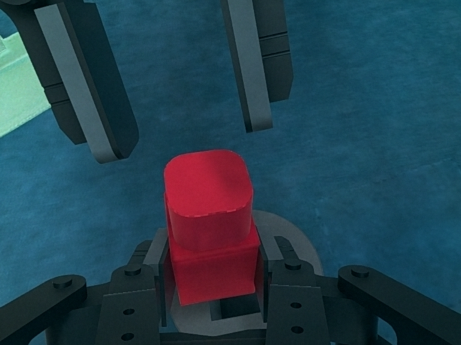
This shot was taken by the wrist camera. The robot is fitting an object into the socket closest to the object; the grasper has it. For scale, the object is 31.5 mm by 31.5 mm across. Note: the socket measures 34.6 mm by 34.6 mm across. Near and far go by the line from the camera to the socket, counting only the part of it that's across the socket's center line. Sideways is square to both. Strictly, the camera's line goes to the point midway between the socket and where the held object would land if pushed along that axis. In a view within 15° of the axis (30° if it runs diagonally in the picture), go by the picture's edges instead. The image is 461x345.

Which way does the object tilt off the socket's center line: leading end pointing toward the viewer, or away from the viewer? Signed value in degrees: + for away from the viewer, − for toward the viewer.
-2

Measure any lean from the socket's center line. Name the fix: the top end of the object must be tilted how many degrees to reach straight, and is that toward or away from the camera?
2 degrees toward the camera

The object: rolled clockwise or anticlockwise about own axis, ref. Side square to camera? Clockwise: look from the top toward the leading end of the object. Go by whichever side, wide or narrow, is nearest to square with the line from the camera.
Anticlockwise

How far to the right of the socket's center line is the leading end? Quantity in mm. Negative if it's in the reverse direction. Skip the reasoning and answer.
-10.3

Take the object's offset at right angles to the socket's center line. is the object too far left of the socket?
yes

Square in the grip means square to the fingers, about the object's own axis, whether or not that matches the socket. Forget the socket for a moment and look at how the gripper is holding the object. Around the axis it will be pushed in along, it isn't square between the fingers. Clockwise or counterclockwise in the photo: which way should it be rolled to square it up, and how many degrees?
clockwise, 9 degrees

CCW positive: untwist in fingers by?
-9°

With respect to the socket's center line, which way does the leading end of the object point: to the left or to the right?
Left

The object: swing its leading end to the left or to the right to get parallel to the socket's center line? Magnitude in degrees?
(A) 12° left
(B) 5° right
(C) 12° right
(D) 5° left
C

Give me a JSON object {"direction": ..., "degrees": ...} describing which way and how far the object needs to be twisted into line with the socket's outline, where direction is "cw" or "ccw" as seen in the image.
{"direction": "cw", "degrees": 4}

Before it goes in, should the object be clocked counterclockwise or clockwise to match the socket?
clockwise
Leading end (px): x=212, y=266
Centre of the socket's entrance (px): x=242, y=277
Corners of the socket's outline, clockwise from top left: x=204, y=251, x=271, y=238, x=286, y=307, x=211, y=321
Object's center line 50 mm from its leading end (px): x=208, y=194
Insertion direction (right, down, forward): [0.17, 0.57, 0.80]
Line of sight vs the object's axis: 29°
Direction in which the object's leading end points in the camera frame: [-0.01, 0.67, 0.74]
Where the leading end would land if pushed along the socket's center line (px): x=220, y=280
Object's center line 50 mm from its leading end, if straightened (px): x=181, y=210
